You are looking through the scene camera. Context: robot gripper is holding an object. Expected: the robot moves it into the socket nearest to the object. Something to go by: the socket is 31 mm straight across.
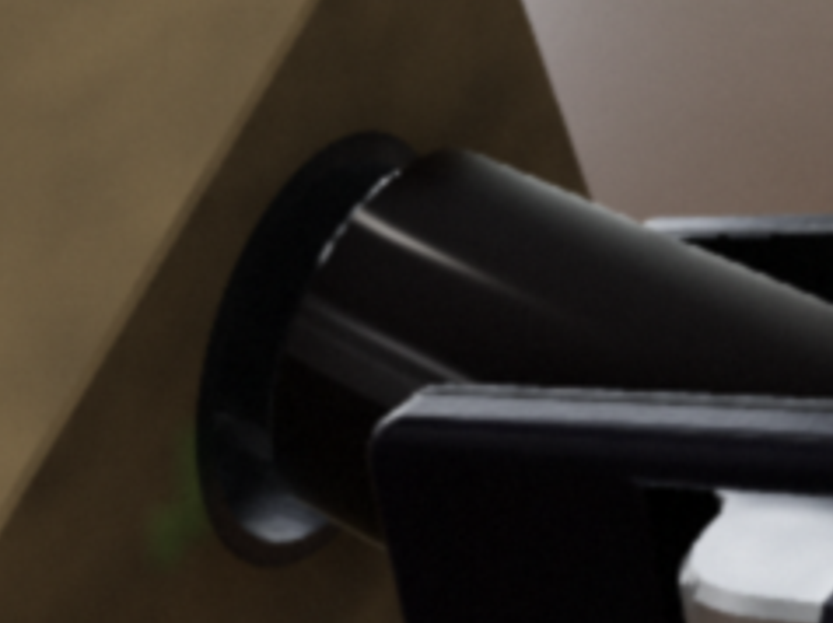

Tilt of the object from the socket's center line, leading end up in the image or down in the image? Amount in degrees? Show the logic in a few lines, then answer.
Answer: Leading end at (383, 326)
10 mm back along its center line: (490, 378)
If it were straight, that would be at (496, 360)
The difference has a component of 18.8 px down in the image
At about 13.28 px/mm, that's 18.8 / 13.28 = 1.4 mm
Its back end leans asin(1.4 / 10) = 8° that way, so its leading end points up in the image
Answer: Up, 8°
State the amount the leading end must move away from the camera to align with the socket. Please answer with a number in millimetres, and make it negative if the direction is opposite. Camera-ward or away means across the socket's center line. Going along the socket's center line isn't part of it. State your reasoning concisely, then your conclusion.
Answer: Leading end at (383, 326), socket at (331, 353)
Gap along the axis ≈ 3.3 mm
Pushed straight in, it lands at (348, 316)
Its miss has a component of 4.8 px away from the camera
Scale that way ≈ 6.16 px/mm
Offset = 4.8 / 6.16 = 0.8 mm
Answer: -0.8
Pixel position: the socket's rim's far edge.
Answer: (416, 377)
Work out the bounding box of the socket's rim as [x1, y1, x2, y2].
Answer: [214, 159, 433, 541]
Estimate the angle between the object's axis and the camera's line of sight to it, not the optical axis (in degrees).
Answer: 63°
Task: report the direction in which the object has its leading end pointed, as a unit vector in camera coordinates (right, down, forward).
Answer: [-0.79, -0.40, 0.46]
